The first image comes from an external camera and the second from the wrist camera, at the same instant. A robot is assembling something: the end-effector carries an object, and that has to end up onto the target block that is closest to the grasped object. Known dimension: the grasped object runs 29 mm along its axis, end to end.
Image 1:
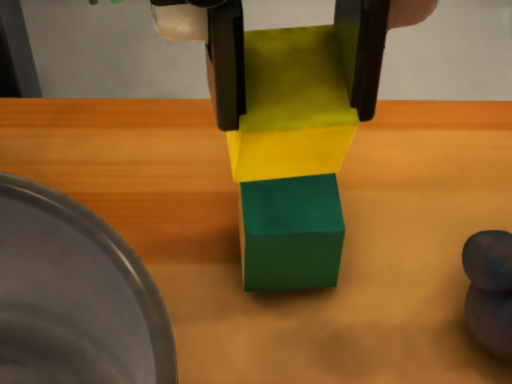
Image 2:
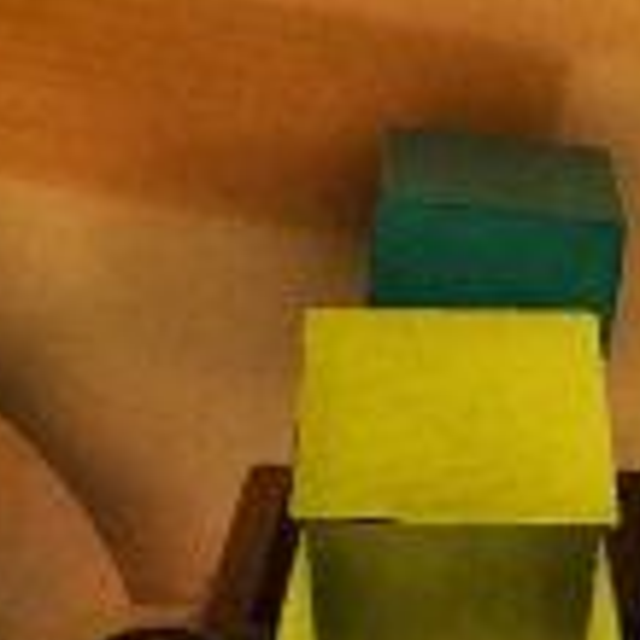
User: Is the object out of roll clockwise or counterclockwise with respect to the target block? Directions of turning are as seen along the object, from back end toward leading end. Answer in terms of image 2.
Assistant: counterclockwise

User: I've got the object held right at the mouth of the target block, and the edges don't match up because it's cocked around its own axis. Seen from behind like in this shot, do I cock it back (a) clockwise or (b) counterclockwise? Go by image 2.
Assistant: a

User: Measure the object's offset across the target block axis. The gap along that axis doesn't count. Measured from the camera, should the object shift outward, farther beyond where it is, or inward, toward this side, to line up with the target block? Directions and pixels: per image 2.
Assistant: Outward

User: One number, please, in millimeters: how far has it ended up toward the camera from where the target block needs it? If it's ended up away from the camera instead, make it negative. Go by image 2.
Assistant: +1.6 mm

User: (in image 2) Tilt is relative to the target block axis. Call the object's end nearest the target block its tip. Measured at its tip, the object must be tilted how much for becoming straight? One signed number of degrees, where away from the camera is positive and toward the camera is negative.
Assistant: +18°

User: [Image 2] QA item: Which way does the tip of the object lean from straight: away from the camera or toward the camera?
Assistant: The tip leans 18° toward the camera.

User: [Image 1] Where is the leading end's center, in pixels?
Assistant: (278,131)

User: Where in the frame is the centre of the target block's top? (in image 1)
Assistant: (290,194)

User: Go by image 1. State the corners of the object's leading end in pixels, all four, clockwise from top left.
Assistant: (219,90), (320,81), (338,173), (233,183)

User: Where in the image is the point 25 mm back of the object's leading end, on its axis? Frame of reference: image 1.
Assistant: (289,85)

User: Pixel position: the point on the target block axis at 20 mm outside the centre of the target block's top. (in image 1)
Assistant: (293,148)

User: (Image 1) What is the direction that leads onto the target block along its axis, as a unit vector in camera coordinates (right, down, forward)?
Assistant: [-0.02, 0.65, 0.76]

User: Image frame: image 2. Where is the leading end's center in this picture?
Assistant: (448,410)

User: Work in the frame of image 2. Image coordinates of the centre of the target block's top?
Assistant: (488,326)

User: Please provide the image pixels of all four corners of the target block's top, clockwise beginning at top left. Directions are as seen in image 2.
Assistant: (375,195), (631,223), (595,448), (350,423)

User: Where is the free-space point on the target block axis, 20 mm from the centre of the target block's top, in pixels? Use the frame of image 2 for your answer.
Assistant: (489,399)

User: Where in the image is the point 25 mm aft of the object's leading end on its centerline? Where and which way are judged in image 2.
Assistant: (450,590)

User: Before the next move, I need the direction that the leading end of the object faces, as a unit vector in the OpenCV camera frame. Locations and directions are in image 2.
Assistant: [-0.02, -0.49, 0.87]

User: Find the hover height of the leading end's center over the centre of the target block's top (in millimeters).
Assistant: 26.0 mm

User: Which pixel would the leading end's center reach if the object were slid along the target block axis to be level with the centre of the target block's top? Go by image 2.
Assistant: (450,314)

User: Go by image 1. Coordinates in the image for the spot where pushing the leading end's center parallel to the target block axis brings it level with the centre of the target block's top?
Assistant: (275,192)

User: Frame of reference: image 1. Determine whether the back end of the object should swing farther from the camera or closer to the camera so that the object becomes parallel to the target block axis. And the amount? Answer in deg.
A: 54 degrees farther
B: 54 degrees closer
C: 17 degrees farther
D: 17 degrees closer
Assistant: C
